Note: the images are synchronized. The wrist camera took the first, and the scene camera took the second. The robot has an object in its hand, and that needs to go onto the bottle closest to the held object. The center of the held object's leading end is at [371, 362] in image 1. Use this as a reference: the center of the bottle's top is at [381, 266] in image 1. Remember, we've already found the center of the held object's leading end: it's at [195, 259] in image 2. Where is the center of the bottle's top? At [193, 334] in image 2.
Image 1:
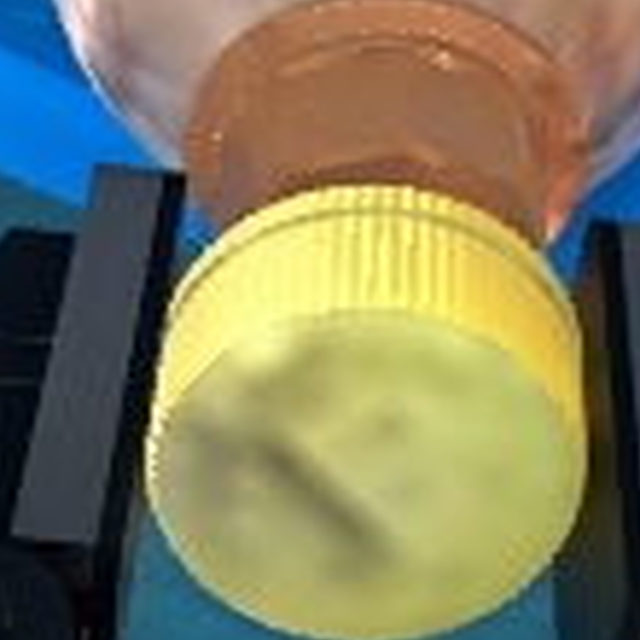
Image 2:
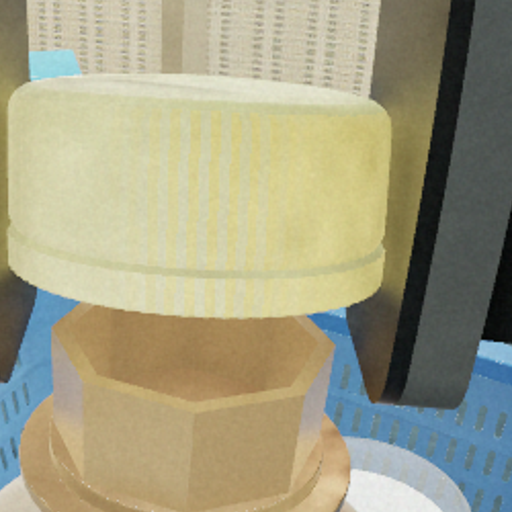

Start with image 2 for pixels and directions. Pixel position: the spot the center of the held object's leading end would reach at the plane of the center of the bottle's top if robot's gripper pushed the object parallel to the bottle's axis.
[189, 344]
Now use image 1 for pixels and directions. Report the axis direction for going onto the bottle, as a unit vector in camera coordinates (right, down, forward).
[-0.03, -0.60, 0.80]
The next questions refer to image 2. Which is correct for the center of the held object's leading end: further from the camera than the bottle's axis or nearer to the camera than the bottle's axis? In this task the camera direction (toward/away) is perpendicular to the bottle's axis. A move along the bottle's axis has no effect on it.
Nearer
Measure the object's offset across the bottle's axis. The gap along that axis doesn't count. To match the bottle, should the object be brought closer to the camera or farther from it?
Farther
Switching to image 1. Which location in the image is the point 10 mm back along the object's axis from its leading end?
[369, 449]
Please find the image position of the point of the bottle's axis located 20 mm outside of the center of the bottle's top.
[377, 468]
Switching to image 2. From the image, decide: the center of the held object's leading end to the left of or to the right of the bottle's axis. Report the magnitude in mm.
Left, 0.3 mm
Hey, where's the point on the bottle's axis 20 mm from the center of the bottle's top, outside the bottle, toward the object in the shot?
[208, 113]
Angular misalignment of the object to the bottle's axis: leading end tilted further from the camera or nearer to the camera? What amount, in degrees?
Nearer, 9°
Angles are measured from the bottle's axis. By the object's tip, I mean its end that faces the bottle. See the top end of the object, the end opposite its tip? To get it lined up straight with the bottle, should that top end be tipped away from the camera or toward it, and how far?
Toward the camera, 9 degrees.
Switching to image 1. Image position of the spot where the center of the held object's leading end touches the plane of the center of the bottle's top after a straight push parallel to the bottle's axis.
[373, 285]
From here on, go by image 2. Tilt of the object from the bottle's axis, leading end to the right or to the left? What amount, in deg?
Right, 1°
